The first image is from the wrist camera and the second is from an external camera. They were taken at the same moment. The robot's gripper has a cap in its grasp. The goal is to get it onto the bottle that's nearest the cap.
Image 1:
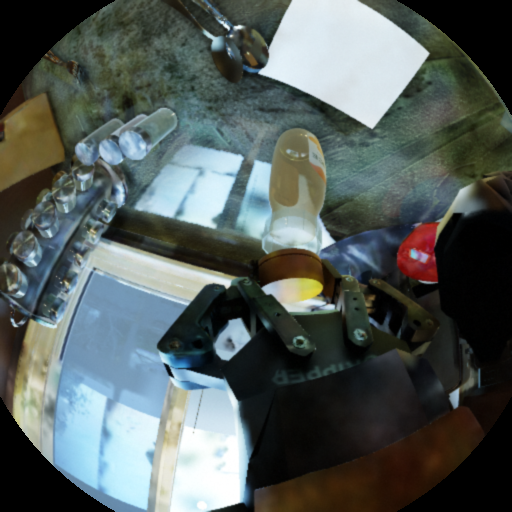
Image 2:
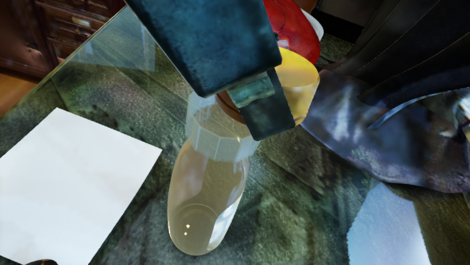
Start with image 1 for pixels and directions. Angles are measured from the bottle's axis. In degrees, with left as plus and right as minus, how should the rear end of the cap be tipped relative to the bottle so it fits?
+9.9°
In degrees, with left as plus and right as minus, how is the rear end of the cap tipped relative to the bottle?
-9.9°
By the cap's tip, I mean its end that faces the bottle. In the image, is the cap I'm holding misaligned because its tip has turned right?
No
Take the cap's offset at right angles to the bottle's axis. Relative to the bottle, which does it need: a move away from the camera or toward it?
toward
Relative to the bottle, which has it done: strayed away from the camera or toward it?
away
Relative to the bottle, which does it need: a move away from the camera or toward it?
toward
